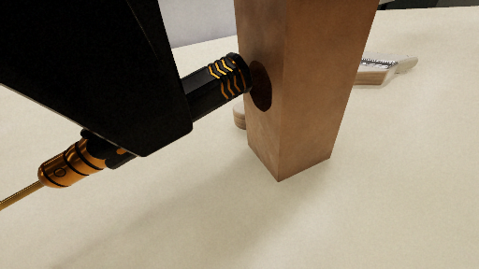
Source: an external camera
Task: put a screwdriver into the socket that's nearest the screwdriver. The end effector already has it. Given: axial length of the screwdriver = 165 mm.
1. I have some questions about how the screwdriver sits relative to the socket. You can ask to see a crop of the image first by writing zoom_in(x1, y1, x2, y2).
zoom_in(160, 20, 310, 170)
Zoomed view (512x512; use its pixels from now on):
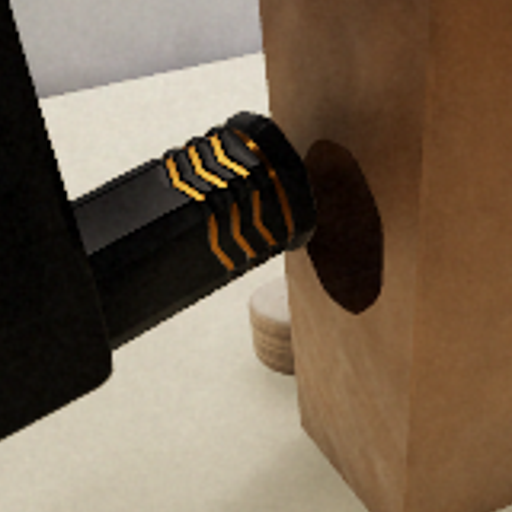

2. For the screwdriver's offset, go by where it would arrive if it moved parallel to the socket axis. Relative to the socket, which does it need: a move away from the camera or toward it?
toward

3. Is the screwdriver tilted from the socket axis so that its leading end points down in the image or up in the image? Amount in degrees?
13 degrees up

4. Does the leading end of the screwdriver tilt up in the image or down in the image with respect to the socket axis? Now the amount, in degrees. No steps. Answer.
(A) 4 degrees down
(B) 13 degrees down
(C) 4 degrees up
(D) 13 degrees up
D
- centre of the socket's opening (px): (336, 231)
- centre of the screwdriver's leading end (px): (278, 178)
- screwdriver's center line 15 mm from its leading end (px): (187, 228)
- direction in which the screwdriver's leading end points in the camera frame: [0.81, -0.54, 0.23]
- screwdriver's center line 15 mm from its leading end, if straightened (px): (176, 203)
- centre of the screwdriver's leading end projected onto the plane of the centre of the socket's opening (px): (308, 170)
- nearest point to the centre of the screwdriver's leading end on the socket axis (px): (306, 239)
